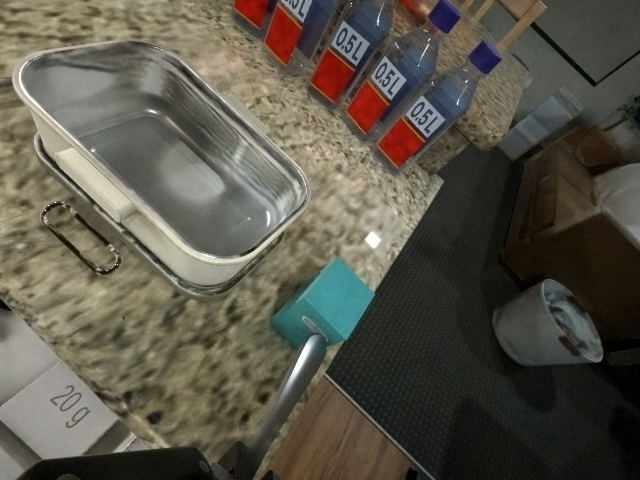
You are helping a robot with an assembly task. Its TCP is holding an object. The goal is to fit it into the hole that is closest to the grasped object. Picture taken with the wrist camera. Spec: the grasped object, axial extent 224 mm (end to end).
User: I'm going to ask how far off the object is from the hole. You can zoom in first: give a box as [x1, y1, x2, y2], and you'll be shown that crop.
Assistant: [250, 290, 380, 420]
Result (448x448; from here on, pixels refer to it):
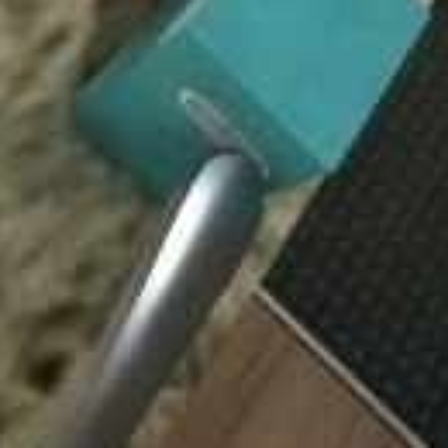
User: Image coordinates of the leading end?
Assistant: (246, 157)
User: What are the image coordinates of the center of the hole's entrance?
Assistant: (223, 134)
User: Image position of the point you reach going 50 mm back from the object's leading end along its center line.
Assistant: (129, 357)
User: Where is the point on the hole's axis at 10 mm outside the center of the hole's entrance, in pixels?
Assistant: (197, 170)
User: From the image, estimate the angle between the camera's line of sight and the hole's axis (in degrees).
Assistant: 62 degrees
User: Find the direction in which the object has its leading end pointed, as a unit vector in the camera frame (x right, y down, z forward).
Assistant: [0.40, -0.41, 0.82]
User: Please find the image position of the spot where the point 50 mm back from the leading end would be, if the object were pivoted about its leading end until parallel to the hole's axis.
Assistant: (97, 370)
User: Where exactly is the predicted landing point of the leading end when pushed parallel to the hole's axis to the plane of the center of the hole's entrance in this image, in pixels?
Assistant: (249, 153)
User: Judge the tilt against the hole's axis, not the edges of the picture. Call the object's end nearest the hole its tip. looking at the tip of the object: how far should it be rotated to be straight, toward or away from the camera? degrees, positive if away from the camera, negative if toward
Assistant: -13°
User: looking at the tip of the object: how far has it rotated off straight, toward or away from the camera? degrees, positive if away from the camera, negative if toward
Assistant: +13°
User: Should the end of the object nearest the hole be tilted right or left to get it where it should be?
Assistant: right
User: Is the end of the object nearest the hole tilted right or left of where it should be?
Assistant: left
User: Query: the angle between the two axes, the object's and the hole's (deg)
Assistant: 14 degrees
